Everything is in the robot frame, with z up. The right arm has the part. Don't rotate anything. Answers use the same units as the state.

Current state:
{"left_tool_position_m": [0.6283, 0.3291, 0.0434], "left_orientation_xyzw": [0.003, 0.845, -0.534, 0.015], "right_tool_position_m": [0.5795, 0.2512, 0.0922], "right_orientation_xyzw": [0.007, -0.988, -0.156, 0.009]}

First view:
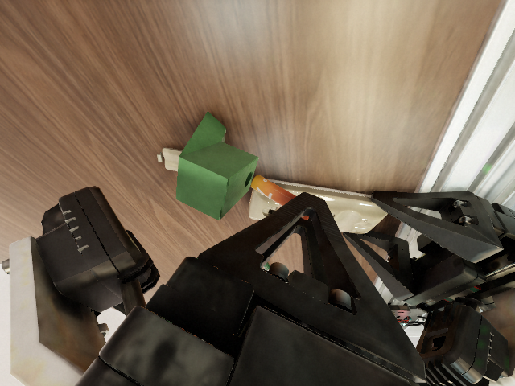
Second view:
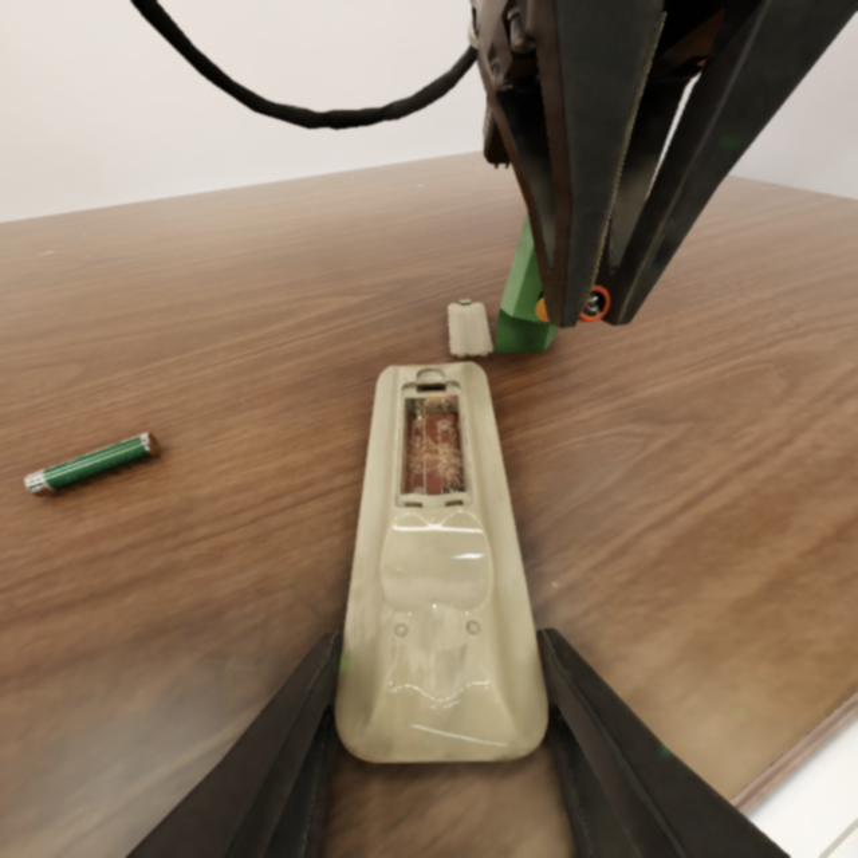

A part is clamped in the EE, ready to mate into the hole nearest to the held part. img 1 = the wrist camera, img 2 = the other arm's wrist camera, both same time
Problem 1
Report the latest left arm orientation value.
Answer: [0.003, 0.845, -0.534, 0.015]

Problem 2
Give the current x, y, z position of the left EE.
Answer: [0.6283, 0.3291, 0.0434]
